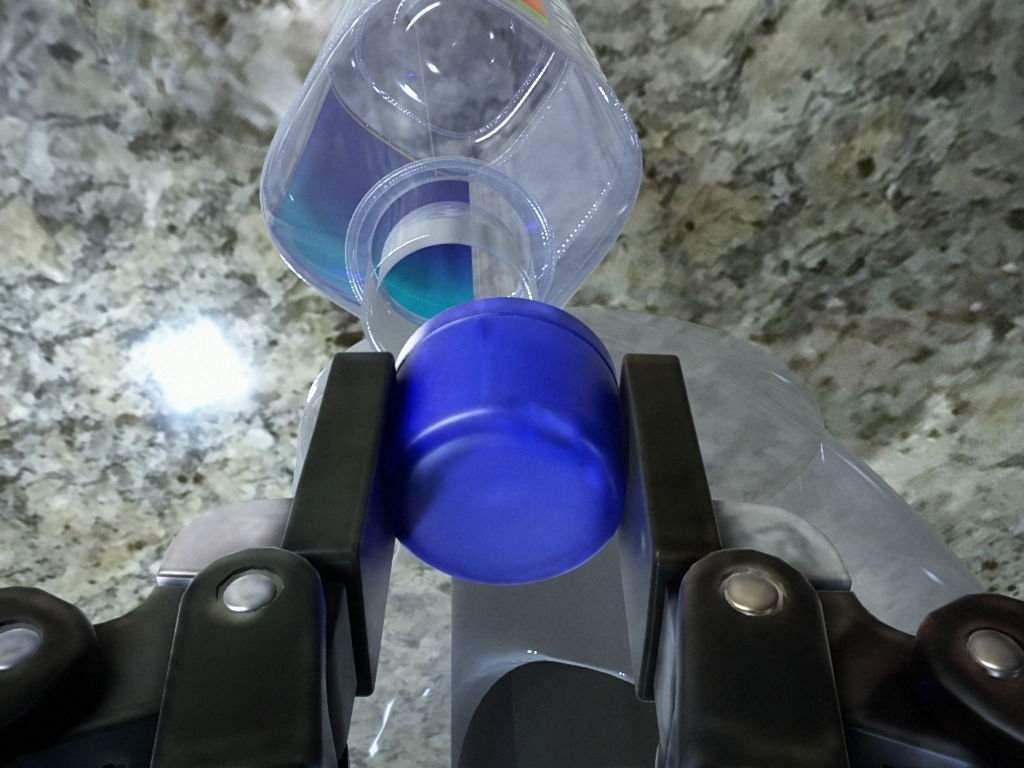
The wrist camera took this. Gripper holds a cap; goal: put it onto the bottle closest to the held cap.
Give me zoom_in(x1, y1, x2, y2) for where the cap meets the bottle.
zoom_in(300, 90, 800, 590)
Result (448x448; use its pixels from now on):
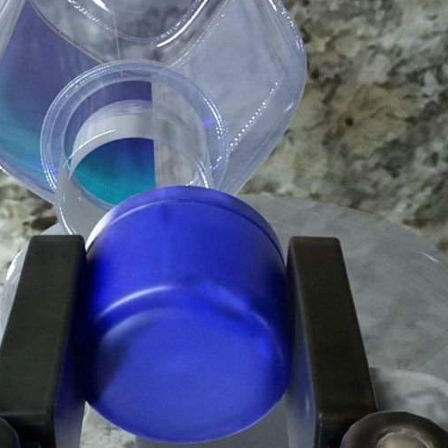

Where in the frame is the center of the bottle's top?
(135, 201)

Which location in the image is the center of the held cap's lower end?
(183, 270)

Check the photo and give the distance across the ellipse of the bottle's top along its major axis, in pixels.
162 px

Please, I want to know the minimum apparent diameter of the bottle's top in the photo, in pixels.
143 px

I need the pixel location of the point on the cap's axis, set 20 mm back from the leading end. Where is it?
(182, 359)

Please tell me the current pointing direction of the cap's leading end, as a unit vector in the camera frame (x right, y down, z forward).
[0.00, -0.59, 0.81]

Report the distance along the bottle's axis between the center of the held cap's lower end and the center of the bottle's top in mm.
9.5 mm

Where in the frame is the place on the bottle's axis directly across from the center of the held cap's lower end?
(135, 230)

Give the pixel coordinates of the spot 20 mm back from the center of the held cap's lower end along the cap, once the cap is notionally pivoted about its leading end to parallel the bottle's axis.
(190, 349)

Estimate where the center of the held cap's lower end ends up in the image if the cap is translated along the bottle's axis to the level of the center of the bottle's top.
(181, 240)

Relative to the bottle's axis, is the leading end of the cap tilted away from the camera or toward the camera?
Toward

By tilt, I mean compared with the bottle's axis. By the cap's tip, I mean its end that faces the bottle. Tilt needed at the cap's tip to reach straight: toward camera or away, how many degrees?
Away, 4.8°

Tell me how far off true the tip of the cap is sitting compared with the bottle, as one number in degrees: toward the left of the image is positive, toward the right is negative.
-3.2°

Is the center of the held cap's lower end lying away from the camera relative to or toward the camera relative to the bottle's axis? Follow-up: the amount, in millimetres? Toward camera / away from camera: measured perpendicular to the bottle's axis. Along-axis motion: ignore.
Away, 7.3 mm

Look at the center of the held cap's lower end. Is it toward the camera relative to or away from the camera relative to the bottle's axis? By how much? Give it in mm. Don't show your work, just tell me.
Away, 7.3 mm

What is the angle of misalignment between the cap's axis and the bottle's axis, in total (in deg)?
5.8 degrees
